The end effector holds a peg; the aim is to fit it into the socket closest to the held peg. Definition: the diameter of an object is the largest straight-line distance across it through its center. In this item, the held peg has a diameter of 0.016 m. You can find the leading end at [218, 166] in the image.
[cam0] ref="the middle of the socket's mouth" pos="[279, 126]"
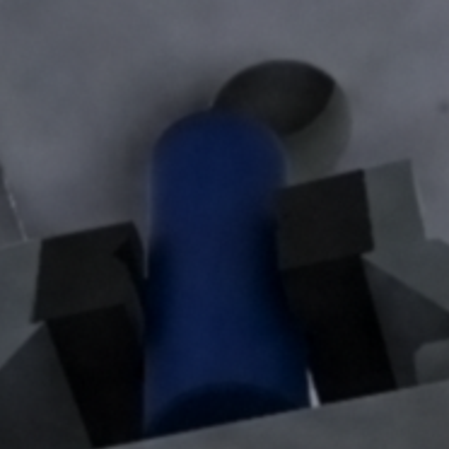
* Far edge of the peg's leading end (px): [231, 223]
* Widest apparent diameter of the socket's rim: 145 px
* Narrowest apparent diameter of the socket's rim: 128 px
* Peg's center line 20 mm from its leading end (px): [222, 269]
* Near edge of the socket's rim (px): [265, 62]
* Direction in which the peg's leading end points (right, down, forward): [0.05, -0.48, 0.87]
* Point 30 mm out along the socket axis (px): [312, 256]
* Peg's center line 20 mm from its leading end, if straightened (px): [234, 254]
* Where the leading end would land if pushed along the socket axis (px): [214, 147]
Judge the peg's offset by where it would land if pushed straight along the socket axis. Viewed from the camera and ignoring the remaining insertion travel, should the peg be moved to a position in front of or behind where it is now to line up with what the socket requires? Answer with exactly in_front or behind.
in_front
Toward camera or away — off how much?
1 mm away from the camera.
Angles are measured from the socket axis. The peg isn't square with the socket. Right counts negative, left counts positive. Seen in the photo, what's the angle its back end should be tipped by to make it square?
-5°
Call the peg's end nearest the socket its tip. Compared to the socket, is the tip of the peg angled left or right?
Right.
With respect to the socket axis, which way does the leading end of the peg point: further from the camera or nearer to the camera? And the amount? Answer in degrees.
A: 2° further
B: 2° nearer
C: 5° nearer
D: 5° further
C
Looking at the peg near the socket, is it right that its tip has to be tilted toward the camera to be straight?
No
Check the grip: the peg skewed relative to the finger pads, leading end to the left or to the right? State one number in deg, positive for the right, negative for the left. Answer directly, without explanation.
0
